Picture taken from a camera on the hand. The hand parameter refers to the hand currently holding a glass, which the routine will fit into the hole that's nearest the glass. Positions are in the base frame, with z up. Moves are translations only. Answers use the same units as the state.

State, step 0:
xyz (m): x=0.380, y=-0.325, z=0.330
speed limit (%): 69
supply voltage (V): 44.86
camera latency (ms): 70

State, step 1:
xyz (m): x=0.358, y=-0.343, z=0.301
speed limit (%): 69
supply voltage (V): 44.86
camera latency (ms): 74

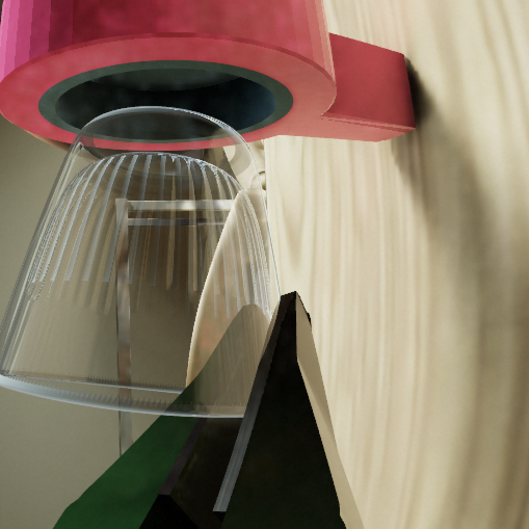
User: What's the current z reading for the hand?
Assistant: 0.301
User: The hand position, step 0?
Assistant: x=0.380, y=-0.325, z=0.330
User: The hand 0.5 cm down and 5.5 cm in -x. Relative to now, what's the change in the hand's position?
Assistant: x=-0.055, y=0.000, z=-0.005
